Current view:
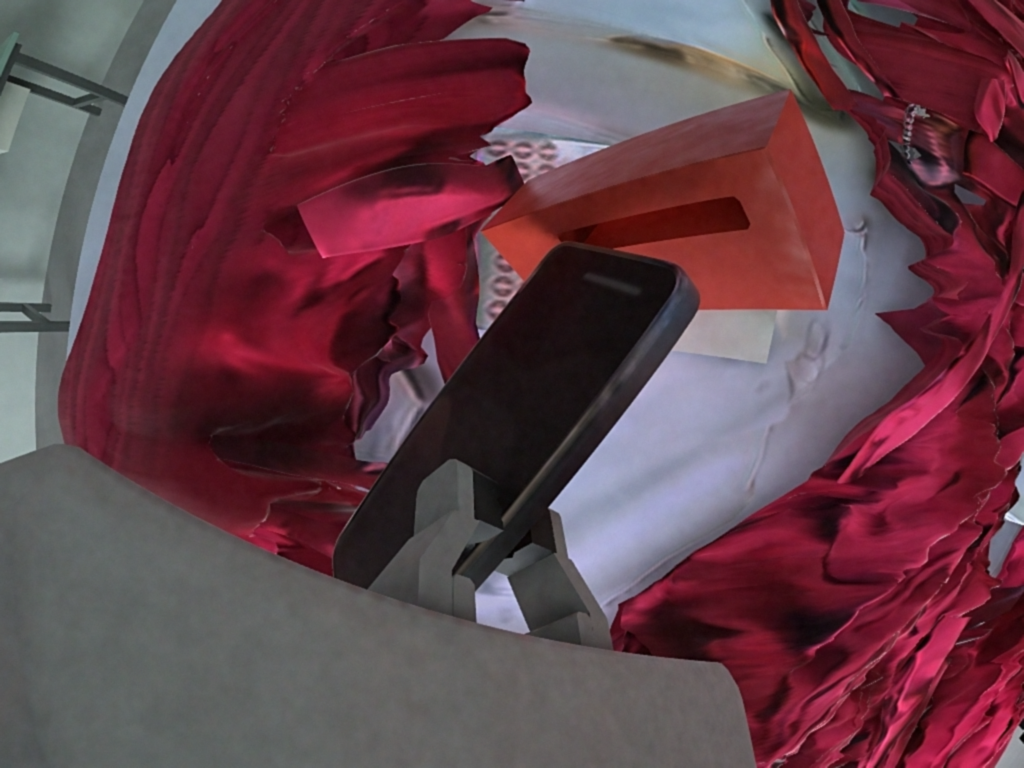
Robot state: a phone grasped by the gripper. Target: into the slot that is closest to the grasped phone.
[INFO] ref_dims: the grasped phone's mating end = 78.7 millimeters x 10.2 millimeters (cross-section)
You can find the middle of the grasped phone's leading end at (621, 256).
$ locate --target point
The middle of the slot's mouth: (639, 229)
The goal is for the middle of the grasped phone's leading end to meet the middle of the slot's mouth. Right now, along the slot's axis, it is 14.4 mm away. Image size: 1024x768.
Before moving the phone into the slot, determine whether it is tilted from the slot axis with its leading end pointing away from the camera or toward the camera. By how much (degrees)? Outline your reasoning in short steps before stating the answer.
If it were straight, the phone would be seen about 52° from end-on
It's seen about 73° from end-on
Its rear end leans 73 - 52 = 21° away from the camera, so its leading end points toward the camera
Final answer: 21 deg toward

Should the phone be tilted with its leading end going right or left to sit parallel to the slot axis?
Left
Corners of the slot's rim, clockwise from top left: (554, 234), (736, 194), (752, 228), (571, 256)
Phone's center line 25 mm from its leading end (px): (575, 316)
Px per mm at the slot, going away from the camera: 1.9
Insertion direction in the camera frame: [0.56, -0.78, 0.29]
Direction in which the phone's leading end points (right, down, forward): [0.60, -0.79, -0.07]
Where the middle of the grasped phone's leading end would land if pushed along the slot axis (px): (640, 229)
